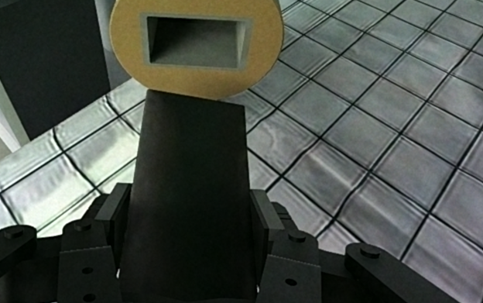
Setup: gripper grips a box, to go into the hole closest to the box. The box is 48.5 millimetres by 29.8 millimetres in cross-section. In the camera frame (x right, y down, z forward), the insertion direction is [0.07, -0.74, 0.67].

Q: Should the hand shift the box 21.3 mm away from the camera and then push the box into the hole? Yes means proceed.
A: No. That move goes the wrong way. Twist the box 9 degrees counterclockwise, as seen from its back end. Move the box 21.3 mm towards the camera. Then guide it straight in.

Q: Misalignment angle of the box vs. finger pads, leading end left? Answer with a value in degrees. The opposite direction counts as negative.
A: 0

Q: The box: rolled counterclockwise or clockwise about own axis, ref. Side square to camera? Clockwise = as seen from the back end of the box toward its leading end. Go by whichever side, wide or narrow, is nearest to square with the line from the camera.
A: clockwise

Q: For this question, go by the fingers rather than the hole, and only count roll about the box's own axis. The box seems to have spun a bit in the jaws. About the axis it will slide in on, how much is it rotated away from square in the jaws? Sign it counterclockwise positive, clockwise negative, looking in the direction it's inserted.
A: -10°

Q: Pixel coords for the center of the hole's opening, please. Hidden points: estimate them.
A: (195, 43)

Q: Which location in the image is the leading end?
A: (191, 114)

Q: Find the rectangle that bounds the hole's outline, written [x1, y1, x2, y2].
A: [146, 16, 247, 68]

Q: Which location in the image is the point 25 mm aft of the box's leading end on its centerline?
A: (189, 156)

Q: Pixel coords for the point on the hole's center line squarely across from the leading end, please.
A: (192, 85)

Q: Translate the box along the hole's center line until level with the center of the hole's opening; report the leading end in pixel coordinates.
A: (193, 73)
